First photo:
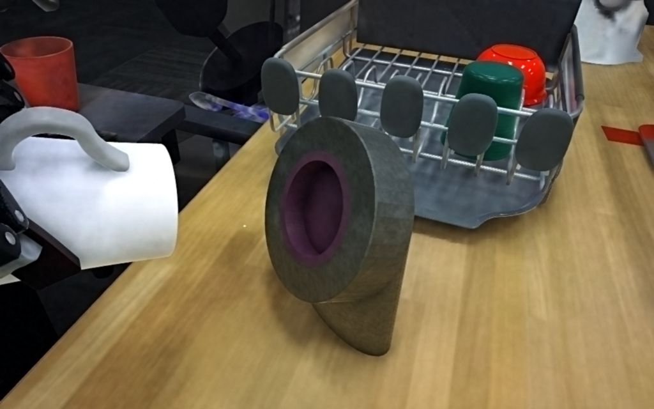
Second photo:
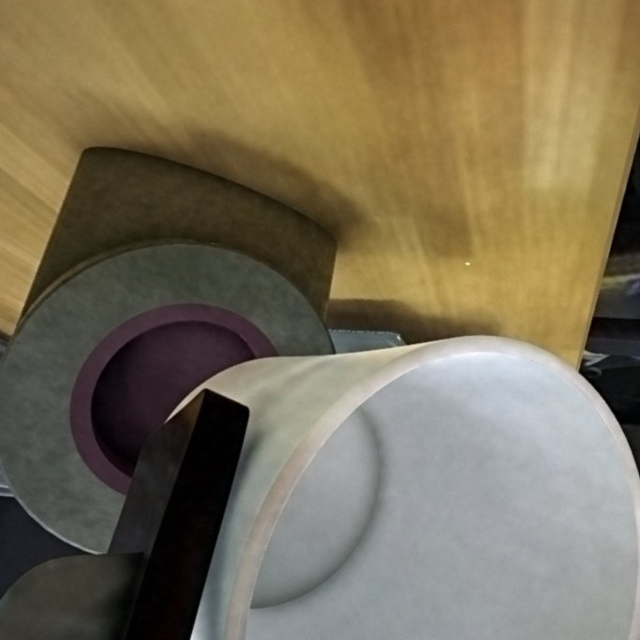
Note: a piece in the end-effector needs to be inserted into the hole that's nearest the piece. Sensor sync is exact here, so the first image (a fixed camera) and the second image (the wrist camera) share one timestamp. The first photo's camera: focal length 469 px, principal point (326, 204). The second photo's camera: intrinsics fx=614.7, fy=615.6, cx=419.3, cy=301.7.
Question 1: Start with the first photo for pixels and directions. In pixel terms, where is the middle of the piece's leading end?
(164, 200)
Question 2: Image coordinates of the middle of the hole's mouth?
(311, 208)
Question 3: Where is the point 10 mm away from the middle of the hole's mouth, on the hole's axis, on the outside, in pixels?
(299, 207)
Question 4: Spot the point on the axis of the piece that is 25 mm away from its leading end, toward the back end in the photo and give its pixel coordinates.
(116, 203)
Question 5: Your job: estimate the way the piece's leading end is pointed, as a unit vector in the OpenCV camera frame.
[0.85, -0.07, 0.52]
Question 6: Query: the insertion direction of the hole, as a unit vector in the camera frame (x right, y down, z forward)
[0.79, 0.09, 0.61]
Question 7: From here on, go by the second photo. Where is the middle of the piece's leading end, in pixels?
(274, 482)
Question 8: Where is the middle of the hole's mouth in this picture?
(187, 404)
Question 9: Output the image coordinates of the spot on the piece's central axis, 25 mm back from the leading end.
(314, 504)
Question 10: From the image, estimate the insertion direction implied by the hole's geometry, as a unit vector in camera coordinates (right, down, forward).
[-0.48, -0.12, 0.87]
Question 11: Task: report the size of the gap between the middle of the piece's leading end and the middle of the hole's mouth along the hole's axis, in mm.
96.9
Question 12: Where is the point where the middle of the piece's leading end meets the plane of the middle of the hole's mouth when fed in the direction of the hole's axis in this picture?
(206, 388)
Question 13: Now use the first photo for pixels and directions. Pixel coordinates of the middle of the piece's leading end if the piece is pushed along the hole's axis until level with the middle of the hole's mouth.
(304, 213)
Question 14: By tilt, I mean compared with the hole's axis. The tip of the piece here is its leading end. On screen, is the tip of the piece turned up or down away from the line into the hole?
up
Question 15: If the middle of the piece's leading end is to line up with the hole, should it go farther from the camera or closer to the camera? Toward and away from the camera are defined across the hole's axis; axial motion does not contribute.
closer
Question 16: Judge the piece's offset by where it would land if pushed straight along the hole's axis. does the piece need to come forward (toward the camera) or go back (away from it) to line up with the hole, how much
forward, 8.0 mm
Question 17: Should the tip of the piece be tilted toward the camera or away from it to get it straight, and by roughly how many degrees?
Away from the camera, 6°
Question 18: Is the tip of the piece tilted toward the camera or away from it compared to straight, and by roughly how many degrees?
Toward the camera, 6°
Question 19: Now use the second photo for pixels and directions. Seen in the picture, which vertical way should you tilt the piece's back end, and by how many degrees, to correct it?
Down, 10°
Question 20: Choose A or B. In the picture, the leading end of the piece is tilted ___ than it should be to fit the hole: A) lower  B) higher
A
